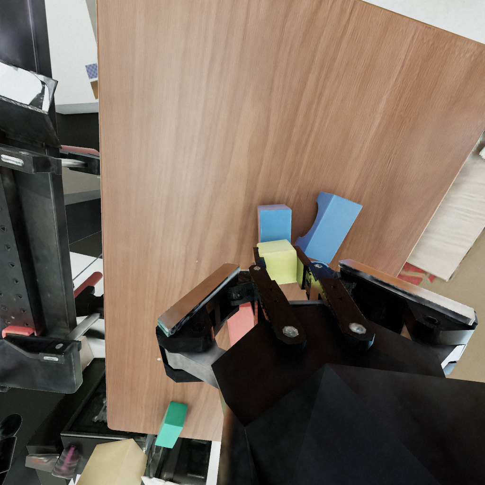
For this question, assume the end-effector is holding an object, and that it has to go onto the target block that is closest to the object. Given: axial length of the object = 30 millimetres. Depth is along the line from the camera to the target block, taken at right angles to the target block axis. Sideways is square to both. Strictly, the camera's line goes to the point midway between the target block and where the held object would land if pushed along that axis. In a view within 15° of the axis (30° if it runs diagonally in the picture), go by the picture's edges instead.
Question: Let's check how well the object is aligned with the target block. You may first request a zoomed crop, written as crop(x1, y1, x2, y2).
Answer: crop(190, 160, 340, 310)
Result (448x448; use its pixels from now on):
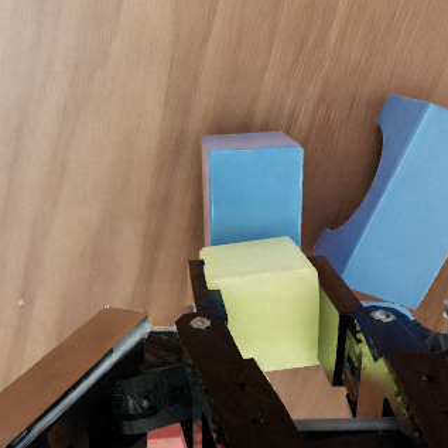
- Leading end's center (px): (249, 283)
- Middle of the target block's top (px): (256, 244)
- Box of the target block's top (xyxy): [207, 145, 305, 332]
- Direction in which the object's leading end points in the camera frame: [-0.01, -0.30, 0.95]
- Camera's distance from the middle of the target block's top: 17.7 cm
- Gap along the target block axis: 1.0 mm
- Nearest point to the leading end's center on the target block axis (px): (256, 245)
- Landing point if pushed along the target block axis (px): (248, 282)

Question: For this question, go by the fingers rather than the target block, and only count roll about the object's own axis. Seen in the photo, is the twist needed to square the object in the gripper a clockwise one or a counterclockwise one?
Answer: It's a clockwise twist.

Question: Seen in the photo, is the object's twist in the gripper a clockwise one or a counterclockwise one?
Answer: It's a counterclockwise twist.

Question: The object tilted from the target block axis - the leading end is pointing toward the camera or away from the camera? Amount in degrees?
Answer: Away, 2.9°

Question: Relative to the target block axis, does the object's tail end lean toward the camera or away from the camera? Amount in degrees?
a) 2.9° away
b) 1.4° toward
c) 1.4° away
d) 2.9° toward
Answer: d

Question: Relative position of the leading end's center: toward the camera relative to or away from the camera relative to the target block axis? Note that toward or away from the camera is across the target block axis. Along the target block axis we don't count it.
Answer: Away

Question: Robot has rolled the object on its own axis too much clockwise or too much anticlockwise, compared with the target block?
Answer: anticlockwise

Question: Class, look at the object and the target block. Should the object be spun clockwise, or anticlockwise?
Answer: clockwise
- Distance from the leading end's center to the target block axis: 13.0 mm
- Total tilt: 3.2°
